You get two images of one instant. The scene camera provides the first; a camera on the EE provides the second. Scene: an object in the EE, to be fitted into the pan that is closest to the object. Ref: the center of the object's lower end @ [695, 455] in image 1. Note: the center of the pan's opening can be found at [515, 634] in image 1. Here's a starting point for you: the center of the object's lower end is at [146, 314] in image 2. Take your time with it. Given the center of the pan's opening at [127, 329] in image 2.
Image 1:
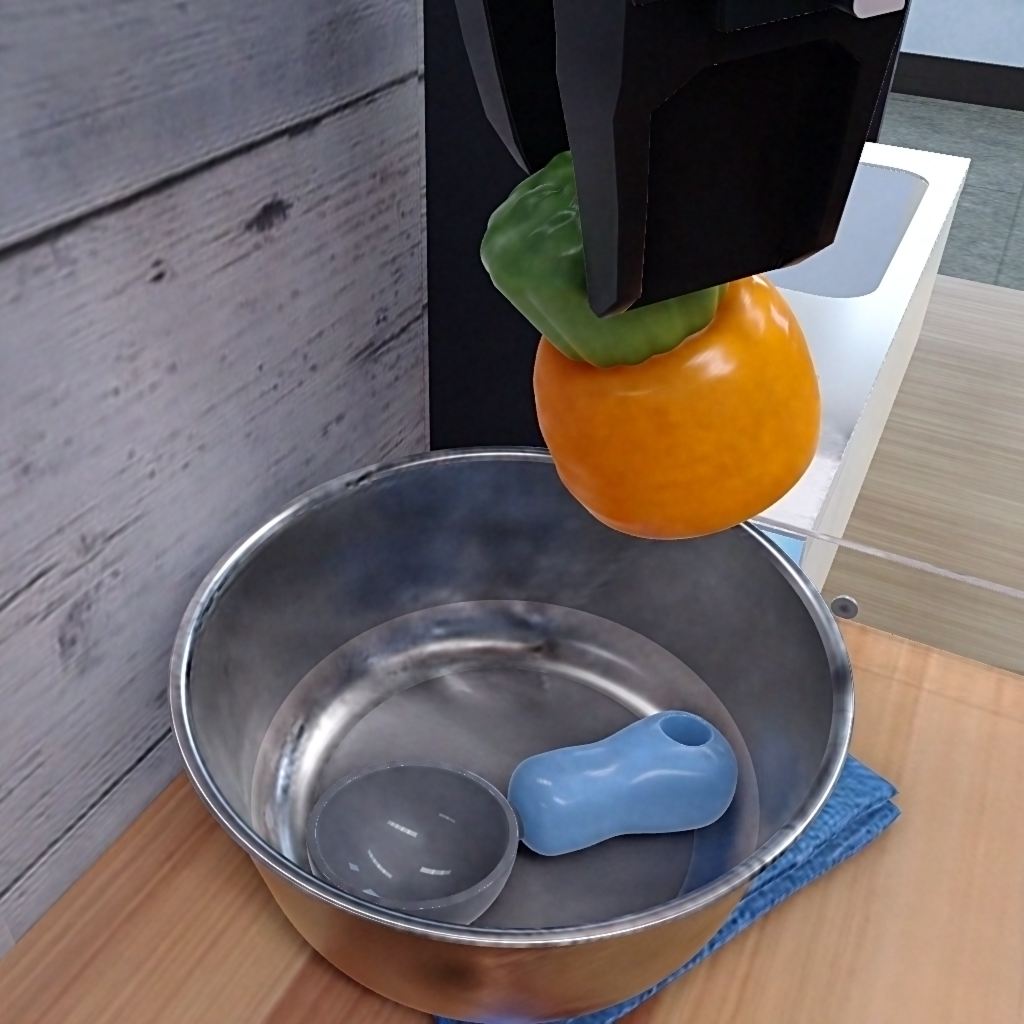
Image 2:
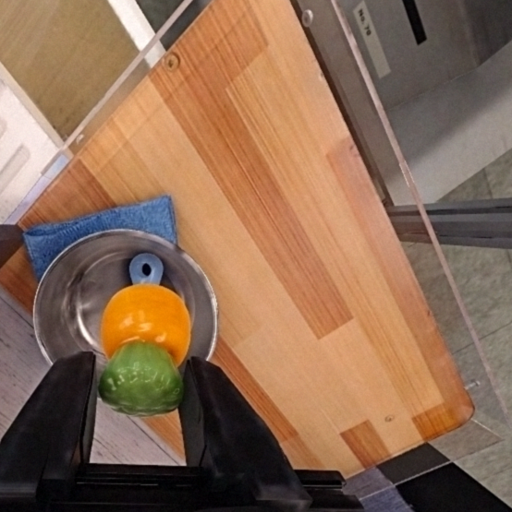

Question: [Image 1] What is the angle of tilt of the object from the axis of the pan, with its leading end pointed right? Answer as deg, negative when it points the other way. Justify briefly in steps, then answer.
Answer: Leading end at [695, 455]
20 mm back along its center line: [659, 353]
If it were straight, that would be at [715, 333]
The difference has a component of 54.4 px left
At about 7.4 px/mm, that's 54.4 / 7.4 = 7.4 mm
Its tail end leans asin(7.4 / 20) = 22° that way, so its leading end points right
So: 22

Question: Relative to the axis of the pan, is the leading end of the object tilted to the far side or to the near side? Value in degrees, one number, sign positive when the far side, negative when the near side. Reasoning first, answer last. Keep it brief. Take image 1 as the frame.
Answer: If it were straight, the object would be seen about 58° from end-on
It's seen about 47° from end-on
Its tail end leans 58 - 47 = 11° to the near side, so its leading end points to the far side
So: 11
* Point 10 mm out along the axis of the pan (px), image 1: [517, 590]
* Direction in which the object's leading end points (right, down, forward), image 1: [0.36, 0.65, 0.66]
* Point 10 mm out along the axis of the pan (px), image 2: [125, 335]
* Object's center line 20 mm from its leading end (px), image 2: [145, 346]
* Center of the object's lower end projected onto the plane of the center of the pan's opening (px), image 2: [147, 294]
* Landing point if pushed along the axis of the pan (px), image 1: [663, 647]
